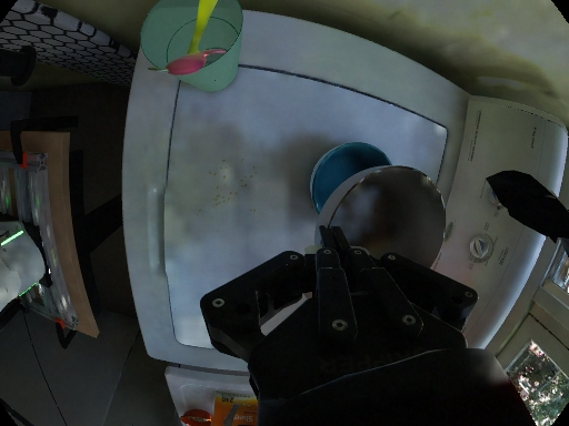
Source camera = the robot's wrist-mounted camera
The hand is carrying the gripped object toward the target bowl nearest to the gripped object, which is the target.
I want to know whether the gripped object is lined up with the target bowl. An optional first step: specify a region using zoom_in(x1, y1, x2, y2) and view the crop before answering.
zoom_in(210, 70, 420, 280)
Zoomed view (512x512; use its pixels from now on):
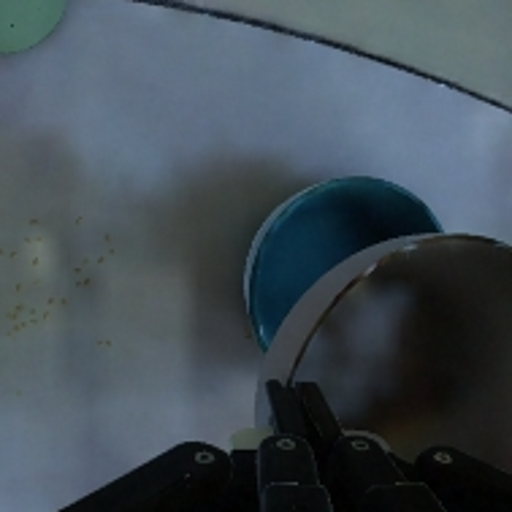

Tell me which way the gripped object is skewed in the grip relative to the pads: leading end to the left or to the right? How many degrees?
left, 8°

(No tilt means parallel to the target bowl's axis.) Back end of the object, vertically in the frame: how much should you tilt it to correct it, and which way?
4°, down

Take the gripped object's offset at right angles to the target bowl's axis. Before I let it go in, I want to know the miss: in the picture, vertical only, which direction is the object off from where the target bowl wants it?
Down

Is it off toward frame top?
No

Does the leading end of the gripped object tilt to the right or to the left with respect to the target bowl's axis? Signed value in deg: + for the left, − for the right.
0

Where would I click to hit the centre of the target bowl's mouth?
x=359, y=291

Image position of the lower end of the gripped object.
x=369, y=363

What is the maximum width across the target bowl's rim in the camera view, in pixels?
214 px

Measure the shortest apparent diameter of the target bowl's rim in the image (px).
189 px

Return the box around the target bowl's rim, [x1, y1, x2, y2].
[254, 182, 449, 392]

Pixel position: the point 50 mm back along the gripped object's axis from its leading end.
x=431, y=406

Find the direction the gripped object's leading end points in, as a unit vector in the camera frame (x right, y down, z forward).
[-0.12, -0.27, 0.96]

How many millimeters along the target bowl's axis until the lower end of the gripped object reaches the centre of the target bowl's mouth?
Unclear at this size: roughly 45 to 76 mm. A closer look would settle it.

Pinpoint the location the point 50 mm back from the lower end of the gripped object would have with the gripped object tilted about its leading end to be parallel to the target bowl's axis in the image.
x=429, y=416

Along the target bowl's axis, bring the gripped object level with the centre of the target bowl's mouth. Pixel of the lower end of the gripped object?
x=317, y=319

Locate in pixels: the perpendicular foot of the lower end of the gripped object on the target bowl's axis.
x=420, y=329
